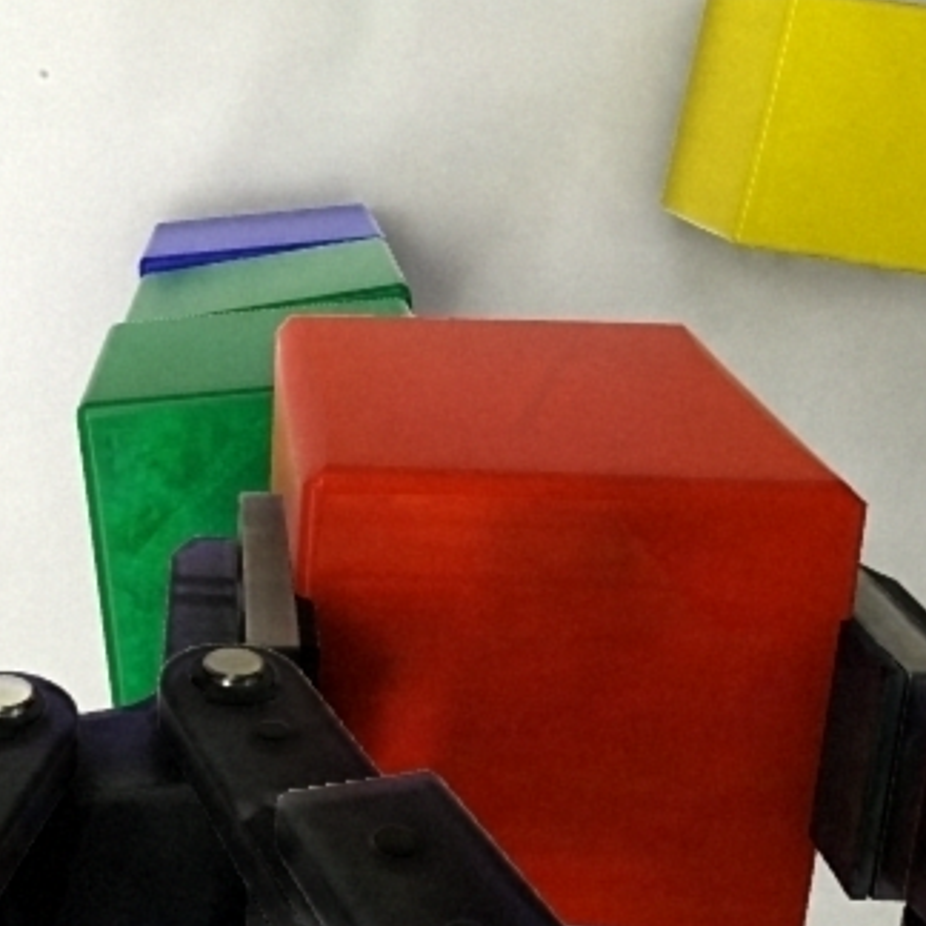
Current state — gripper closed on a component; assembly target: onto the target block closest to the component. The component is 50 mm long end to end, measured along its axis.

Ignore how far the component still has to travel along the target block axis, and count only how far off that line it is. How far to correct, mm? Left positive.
25.9 mm

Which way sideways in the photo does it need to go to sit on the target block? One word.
left

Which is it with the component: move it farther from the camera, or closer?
Move it farther from the camera, 6.8 mm.

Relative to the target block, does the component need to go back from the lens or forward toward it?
Back from the lens, 6.8 mm.

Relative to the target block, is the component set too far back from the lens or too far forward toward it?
Too far forward toward the lens, 6.8 mm.

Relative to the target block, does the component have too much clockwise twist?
Yes.

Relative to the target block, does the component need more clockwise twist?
No.

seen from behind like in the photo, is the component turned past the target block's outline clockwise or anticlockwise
clockwise

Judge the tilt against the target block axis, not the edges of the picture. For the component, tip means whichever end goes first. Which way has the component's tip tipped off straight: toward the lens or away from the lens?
Toward the lens, by 5°.
